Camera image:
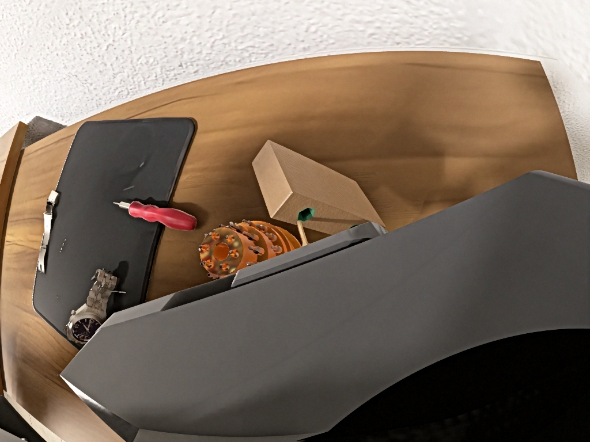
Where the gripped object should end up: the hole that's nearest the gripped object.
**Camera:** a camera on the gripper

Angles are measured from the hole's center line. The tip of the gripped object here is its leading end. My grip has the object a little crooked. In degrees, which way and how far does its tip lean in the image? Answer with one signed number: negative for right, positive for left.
-7°
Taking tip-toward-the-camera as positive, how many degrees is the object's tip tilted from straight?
20 degrees
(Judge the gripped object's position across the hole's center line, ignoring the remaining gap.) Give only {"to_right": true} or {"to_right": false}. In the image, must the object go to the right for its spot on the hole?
{"to_right": true}
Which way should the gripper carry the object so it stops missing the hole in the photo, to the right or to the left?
It should carry it to the right.
